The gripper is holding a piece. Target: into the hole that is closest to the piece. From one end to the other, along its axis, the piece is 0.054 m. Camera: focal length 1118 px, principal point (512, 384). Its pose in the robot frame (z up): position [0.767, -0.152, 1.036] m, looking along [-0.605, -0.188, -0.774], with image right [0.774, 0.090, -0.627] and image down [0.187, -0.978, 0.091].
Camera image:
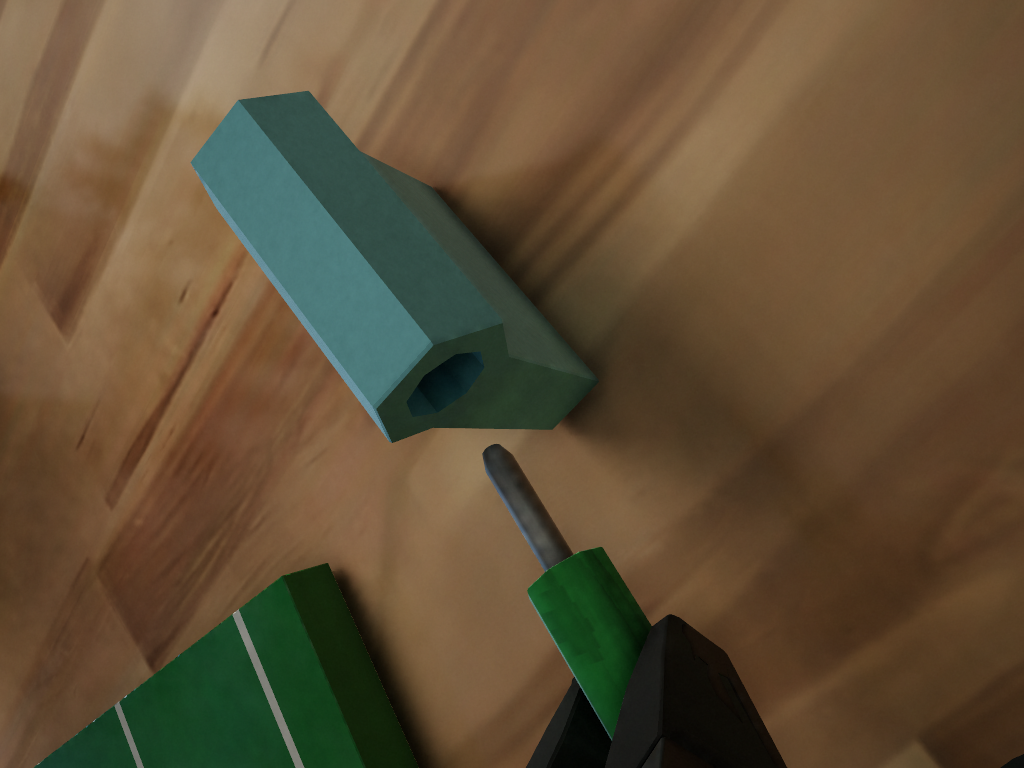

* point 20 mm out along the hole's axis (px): (522, 480)
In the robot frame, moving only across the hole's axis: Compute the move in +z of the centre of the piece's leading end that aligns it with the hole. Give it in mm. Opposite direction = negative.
7.5
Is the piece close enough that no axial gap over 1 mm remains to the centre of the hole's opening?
no
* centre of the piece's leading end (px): (490, 448)
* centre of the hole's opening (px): (446, 384)
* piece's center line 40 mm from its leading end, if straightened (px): (649, 650)
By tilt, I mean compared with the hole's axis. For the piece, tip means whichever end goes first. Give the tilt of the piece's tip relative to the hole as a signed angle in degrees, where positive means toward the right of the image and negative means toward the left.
+7°
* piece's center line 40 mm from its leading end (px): (623, 668)
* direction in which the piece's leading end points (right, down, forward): [-0.49, -0.78, 0.40]
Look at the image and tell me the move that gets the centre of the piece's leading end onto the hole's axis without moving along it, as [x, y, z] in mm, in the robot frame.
[3.7, 5.3, 7.5]
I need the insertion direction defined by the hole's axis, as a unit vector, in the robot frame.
[-0.82, 0.57, 0.00]
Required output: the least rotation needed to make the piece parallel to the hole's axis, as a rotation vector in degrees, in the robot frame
[2, 3, 5]
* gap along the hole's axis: 9.0 mm
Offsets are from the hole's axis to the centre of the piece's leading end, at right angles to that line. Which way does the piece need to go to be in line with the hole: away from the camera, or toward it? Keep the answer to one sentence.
It needs to go toward the camera.
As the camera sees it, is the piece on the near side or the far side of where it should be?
the far side
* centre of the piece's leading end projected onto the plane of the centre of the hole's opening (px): (458, 407)
